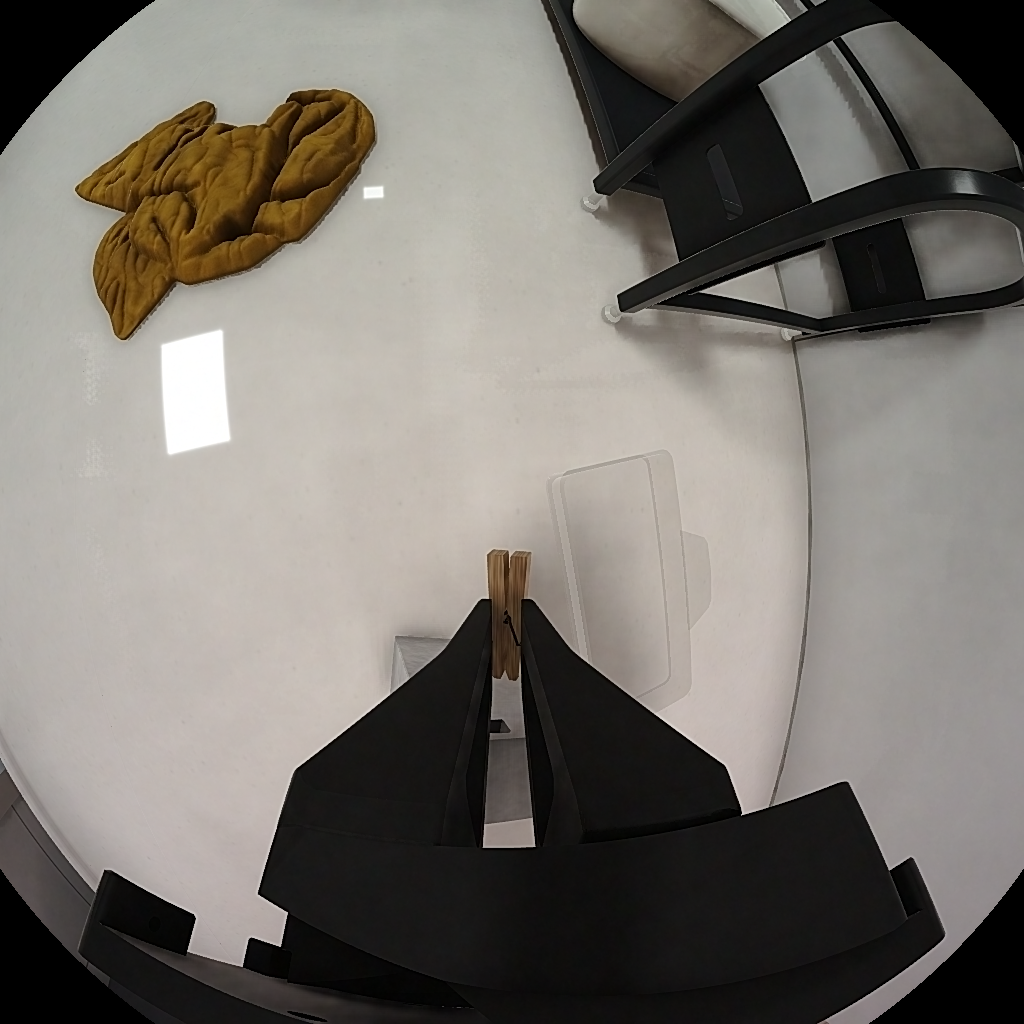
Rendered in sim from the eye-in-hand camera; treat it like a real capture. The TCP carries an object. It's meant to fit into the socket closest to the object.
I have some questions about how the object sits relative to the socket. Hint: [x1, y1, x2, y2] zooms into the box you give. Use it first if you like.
[370, 570, 570, 770]
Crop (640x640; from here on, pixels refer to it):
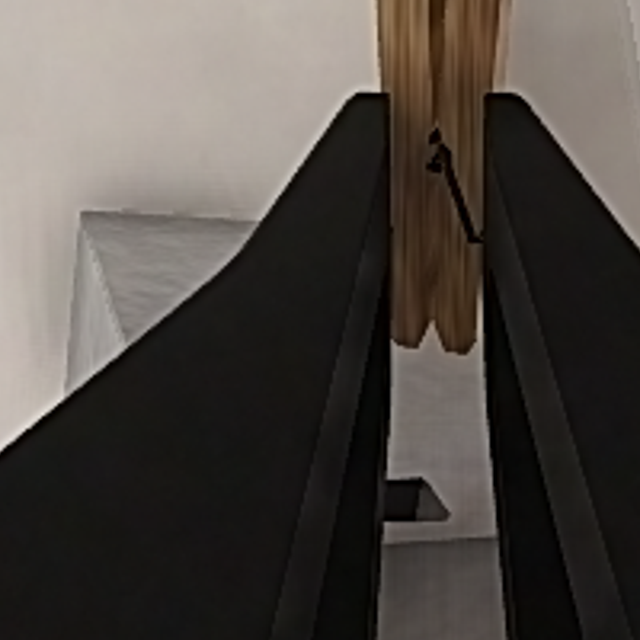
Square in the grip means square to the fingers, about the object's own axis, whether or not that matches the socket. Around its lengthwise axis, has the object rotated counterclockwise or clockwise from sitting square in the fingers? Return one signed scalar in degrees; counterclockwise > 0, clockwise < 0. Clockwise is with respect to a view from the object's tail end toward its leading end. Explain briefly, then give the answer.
Across its leading end, its midline runs from (396, 329) to (482, 340)
Square in the fingers, that would run from (394, 334) to (483, 335)
So it's rolled about 13° clockwise
So: -13
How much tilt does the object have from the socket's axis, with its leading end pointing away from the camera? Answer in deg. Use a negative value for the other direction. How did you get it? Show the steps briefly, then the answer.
If it were straight, the object would be seen about 67° from end-on
It's seen about 60° from end-on
Its tail end leans 67 - 60 = 7° closer to the camera, so its leading end points farther from the camera
So: 7
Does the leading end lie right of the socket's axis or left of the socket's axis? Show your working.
Leading end at (438, 334), socket at (390, 501)
Gap along the axis ≈ 17.4 mm
Pushed straight in, it lands at (411, 495)
Its miss has a component of 19.9 px right
Scale that way ≈ 10.68 px/mm
Offset = 19.9 / 10.68 = 1.9 mm
So: Right
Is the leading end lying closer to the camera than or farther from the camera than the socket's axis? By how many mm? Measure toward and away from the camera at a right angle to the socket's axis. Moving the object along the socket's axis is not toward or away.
Farther, 1.8 mm
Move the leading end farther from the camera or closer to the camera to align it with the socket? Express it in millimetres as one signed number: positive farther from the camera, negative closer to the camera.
-1.8
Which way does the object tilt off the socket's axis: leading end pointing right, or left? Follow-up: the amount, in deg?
Right, 7°
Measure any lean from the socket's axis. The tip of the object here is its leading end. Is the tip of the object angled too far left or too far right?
Too far right
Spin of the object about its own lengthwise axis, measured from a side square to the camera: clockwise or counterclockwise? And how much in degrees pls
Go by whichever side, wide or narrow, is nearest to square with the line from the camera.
Clockwise, 12°
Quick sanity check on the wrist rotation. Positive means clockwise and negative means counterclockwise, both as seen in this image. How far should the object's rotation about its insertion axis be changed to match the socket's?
-33°
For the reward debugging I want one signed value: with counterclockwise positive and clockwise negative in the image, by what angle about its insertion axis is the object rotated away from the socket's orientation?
-33°
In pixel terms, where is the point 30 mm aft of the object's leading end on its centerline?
(445, 21)
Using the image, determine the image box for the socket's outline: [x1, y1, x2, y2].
[328, 478, 450, 522]
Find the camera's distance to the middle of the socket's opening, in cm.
13.4 cm
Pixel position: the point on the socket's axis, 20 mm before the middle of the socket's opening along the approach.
(421, 312)
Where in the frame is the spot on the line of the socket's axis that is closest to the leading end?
(417, 339)
